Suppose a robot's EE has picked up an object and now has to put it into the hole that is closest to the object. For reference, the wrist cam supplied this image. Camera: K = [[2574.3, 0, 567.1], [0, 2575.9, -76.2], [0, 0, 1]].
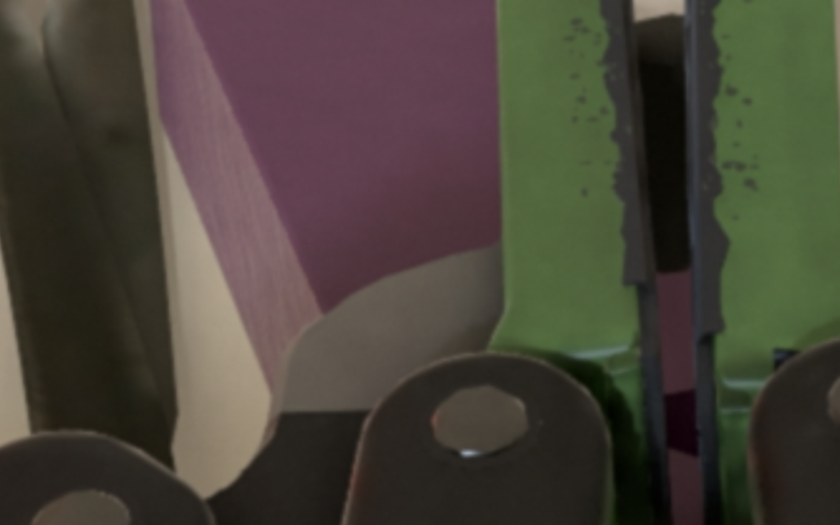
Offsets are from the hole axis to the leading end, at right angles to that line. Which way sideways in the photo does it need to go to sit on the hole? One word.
right

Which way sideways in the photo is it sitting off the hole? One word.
left

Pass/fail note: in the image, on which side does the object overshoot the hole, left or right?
Left

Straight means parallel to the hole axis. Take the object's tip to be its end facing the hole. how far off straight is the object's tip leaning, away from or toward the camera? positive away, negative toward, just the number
-7°

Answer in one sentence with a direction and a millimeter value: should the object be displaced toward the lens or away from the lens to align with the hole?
It should be displaced 1.8 mm away from the lens.

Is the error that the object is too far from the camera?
No

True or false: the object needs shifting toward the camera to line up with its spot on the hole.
False
